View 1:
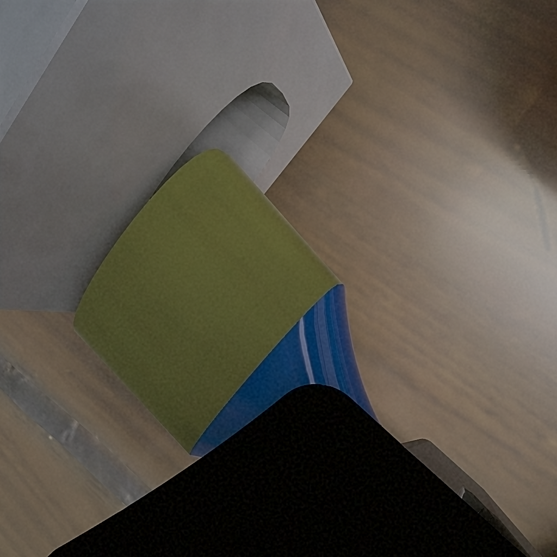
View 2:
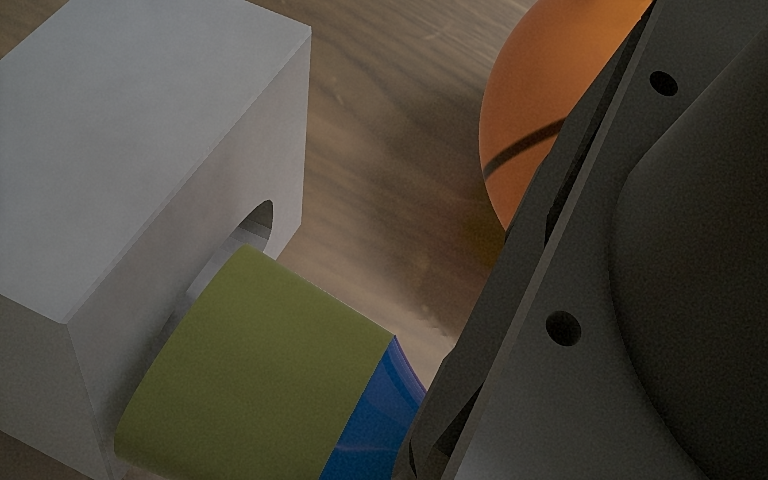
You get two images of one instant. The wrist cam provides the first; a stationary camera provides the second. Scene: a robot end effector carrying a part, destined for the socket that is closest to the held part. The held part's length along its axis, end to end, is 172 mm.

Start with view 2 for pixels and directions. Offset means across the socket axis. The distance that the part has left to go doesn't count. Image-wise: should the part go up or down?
Up
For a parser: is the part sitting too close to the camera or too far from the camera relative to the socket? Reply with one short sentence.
It is too close to the camera.
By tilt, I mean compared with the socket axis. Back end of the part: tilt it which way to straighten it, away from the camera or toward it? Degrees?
Toward the camera, 4°
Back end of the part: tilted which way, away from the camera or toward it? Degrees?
Away from the camera, 4°
